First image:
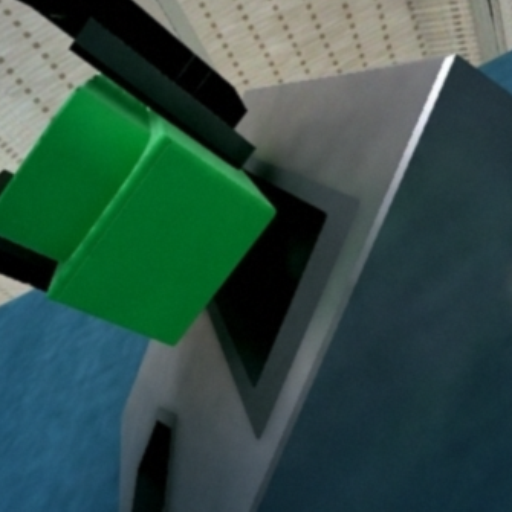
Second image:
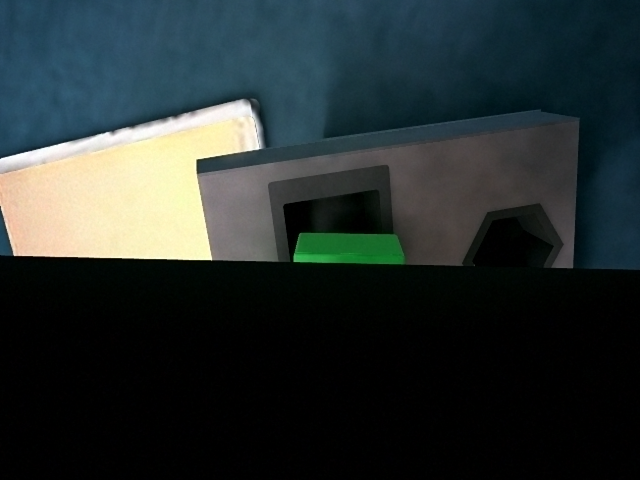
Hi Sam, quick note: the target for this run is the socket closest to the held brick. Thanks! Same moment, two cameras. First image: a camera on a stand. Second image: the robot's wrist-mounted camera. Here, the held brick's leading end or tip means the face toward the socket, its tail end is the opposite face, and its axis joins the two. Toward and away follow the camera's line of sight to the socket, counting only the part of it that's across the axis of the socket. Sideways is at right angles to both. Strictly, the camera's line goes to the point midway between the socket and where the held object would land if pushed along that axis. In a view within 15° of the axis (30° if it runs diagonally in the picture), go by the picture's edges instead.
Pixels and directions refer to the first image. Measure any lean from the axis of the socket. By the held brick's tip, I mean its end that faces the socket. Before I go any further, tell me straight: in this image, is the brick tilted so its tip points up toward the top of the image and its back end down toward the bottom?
No
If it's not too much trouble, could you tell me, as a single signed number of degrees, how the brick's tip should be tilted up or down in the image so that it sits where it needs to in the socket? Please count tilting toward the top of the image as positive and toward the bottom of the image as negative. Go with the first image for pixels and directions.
+12.7°
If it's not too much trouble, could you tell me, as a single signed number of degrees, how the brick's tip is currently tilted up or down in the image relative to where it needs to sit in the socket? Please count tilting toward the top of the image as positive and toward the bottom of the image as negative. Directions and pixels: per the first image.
-12.7°
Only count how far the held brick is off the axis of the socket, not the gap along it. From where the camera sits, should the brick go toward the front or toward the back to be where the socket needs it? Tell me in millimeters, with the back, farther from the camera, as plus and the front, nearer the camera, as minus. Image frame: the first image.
-10 mm
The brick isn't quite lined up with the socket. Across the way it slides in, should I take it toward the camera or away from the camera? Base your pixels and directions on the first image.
toward
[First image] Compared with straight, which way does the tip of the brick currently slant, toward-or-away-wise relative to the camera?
Away from the camera
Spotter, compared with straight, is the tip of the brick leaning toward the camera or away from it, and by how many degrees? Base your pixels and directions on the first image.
Away from the camera, 5.7°
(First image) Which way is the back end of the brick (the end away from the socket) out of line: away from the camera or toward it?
Toward it
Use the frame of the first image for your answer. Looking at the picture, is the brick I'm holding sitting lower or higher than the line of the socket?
higher
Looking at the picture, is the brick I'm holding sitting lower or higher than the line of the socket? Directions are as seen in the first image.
higher
